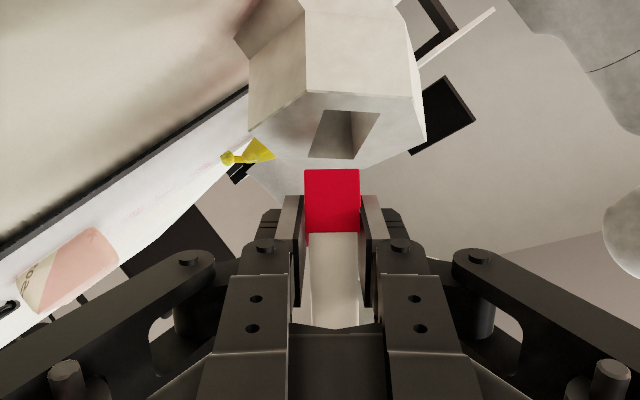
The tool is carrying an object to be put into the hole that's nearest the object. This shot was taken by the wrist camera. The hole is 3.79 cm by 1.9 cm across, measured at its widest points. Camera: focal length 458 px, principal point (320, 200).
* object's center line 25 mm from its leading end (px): (330, 252)
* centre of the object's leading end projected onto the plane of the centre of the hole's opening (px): (327, 142)
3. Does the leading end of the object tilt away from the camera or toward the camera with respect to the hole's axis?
toward
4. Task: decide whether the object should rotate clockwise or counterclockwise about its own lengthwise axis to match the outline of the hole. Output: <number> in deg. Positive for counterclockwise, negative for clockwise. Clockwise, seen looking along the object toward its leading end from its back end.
-8
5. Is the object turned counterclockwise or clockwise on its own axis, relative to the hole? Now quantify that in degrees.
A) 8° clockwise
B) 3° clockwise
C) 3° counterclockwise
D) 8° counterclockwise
D
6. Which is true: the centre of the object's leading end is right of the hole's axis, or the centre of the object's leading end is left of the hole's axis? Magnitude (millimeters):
4.8 mm left
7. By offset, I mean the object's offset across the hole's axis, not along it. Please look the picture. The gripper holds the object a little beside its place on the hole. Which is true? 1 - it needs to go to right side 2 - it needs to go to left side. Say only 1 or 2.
1
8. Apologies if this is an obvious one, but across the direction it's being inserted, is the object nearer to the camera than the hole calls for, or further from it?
further
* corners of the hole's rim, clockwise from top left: (324, 109), (381, 113), (353, 159), (306, 157)
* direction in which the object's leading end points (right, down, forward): [-0.02, -0.97, 0.22]
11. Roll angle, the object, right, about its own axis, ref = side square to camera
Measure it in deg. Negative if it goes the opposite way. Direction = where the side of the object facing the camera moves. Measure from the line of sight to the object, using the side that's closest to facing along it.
+3
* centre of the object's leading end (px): (329, 183)
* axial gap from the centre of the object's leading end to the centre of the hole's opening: 16.1 mm
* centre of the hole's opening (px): (340, 137)
